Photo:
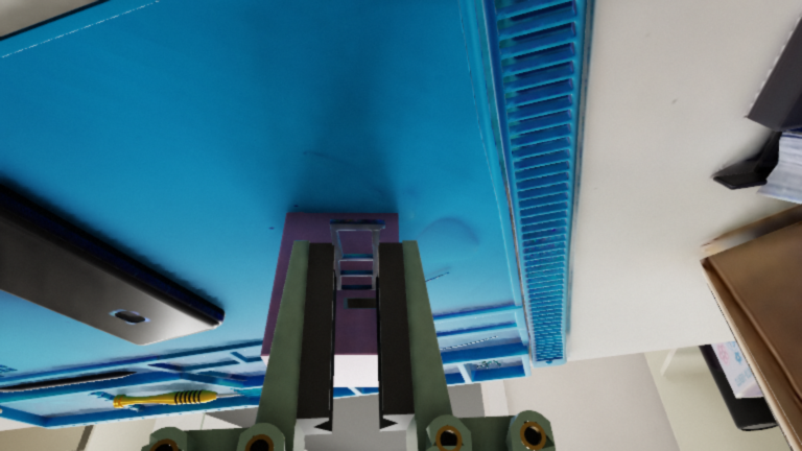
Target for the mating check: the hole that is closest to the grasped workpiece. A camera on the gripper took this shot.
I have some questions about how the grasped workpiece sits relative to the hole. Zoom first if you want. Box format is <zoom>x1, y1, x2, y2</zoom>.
<zoom>270, 200, 440, 370</zoom>
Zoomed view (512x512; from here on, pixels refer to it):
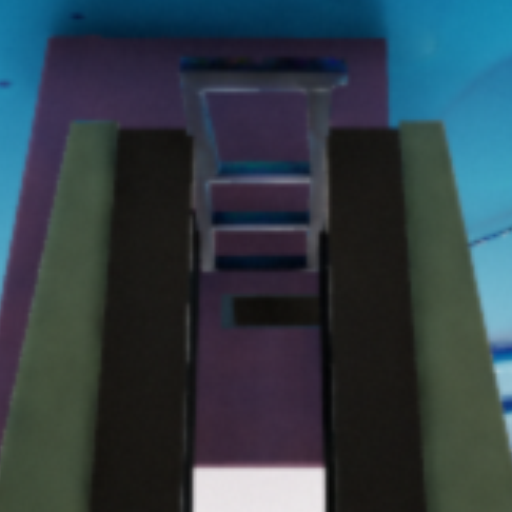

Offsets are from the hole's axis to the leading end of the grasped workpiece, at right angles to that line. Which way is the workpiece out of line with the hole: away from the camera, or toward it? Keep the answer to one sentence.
It is out of line toward the camera.

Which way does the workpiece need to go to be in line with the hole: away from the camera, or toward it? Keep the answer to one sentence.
It needs to go away from the camera.

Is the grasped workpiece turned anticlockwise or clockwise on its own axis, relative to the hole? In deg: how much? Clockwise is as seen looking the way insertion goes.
Anticlockwise, 1°
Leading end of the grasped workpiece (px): (262, 265)
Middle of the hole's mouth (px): (295, 310)
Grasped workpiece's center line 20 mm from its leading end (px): (256, 169)
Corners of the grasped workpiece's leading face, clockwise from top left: (202, 260), (321, 259), (321, 271), (202, 272)
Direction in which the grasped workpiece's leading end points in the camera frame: [-0.05, 0.62, 0.78]
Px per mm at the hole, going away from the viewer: 6.8

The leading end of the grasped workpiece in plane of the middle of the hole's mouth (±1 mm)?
No
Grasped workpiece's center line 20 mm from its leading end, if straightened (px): (253, 171)
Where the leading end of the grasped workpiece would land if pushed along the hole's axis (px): (269, 347)
